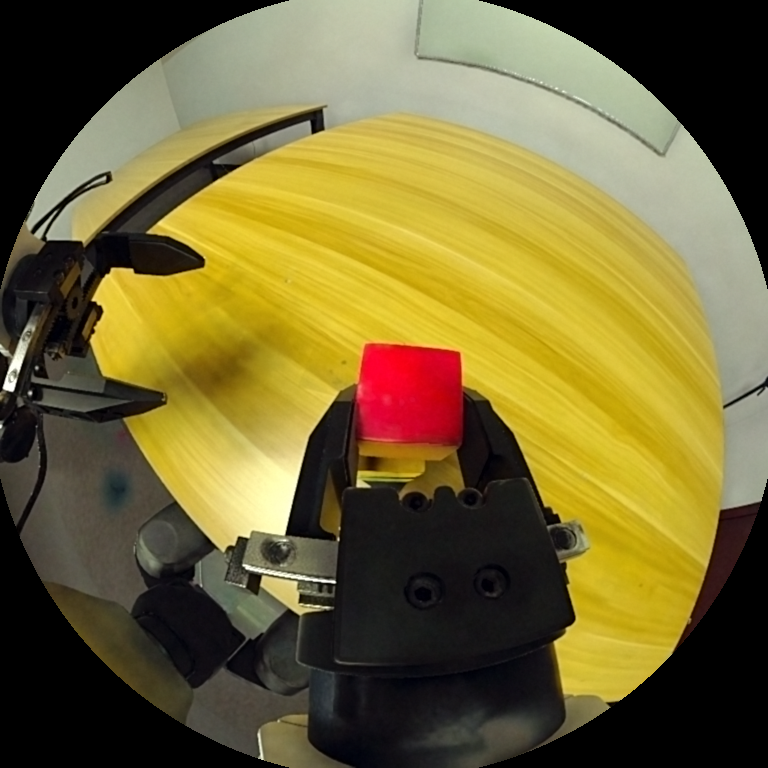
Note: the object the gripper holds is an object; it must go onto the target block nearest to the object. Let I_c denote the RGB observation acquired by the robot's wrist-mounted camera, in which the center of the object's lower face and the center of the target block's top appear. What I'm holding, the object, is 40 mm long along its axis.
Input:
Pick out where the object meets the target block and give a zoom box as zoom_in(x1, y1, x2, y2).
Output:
zoom_in(330, 330, 500, 500)
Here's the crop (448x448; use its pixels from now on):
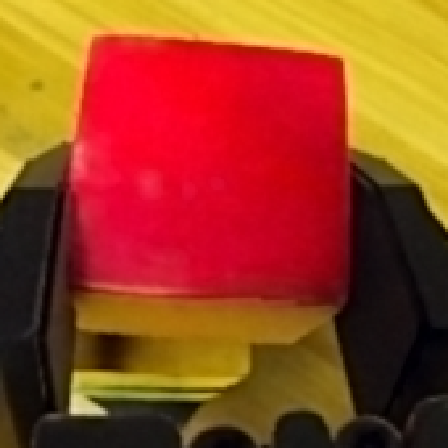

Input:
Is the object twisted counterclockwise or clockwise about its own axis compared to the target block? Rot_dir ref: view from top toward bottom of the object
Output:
clockwise

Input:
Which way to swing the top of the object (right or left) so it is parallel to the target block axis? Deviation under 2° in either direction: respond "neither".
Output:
neither

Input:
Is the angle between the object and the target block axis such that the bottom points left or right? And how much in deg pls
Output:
right, 1.0°

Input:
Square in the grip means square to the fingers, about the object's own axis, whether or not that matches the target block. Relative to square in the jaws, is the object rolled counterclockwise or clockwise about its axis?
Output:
clockwise

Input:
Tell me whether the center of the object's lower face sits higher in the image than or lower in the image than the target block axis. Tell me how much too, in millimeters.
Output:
higher, 7.1 mm
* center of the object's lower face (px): (192, 237)
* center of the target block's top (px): (151, 275)
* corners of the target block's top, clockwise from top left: (54, 176), (250, 182), (255, 377), (43, 373)
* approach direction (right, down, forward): [-0.04, 0.39, 0.92]
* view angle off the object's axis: 15.7°
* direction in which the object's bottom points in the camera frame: [-0.02, 0.38, 0.92]
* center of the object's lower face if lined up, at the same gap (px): (152, 273)
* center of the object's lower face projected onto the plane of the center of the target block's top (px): (191, 239)
